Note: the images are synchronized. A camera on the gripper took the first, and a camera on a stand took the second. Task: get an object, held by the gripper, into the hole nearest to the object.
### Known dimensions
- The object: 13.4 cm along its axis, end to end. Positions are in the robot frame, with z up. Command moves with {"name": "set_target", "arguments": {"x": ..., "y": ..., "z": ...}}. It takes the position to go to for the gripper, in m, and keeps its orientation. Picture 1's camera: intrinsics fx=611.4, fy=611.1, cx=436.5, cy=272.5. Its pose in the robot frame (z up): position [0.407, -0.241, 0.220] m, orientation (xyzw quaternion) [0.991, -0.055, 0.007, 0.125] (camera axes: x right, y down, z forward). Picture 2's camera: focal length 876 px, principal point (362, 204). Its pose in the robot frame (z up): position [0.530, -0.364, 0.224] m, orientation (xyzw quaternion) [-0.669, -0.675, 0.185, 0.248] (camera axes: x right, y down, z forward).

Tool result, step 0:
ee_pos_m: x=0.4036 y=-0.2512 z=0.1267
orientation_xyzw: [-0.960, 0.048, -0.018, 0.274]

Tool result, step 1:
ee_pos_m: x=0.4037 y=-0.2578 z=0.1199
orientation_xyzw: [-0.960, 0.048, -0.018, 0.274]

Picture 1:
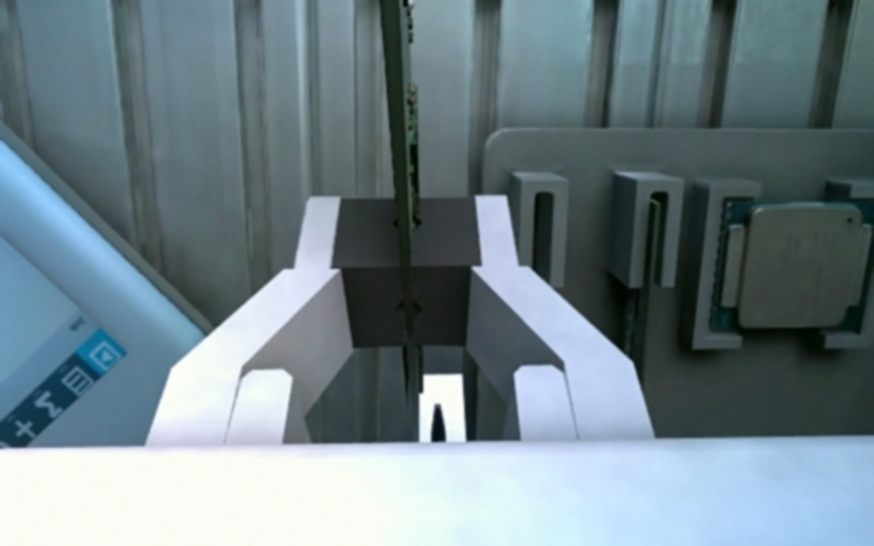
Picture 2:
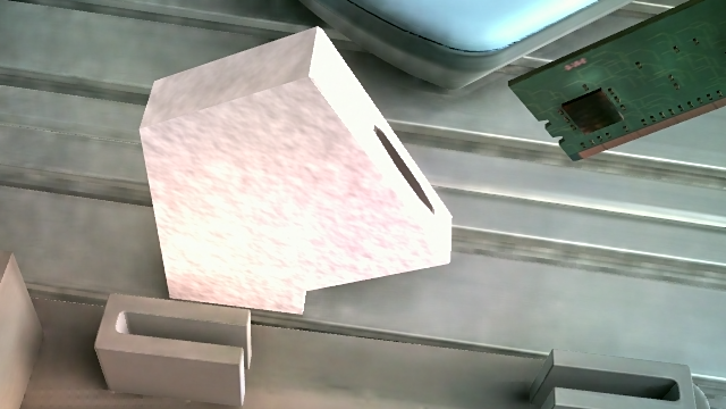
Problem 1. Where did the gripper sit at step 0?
x=0.4036 y=-0.2512 z=0.1267

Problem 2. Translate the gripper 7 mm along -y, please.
{"name": "set_target", "arguments": {"x": 0.4037, "y": -0.2648, "z": 0.1199}}
